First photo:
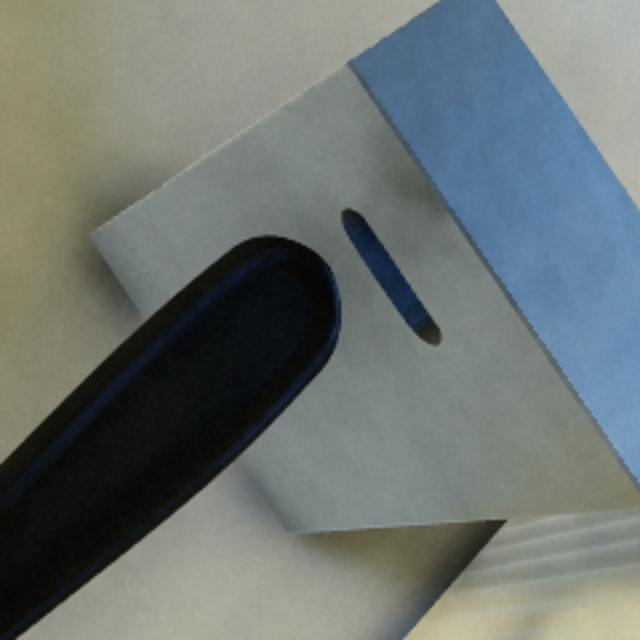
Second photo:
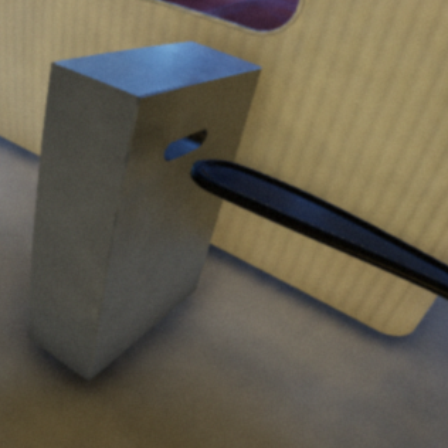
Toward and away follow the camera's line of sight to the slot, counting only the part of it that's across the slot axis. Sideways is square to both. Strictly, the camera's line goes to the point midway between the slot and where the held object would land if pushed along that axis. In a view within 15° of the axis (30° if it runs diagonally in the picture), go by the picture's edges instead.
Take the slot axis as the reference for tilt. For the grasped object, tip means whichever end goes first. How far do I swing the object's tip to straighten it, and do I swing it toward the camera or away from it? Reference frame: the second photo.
3.4°, away from the camera
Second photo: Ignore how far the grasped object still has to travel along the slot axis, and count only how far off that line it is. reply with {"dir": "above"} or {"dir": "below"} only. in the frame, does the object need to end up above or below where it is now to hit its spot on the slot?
{"dir": "above"}
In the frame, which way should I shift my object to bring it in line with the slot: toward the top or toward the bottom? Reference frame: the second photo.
top
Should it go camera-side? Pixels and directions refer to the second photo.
No.
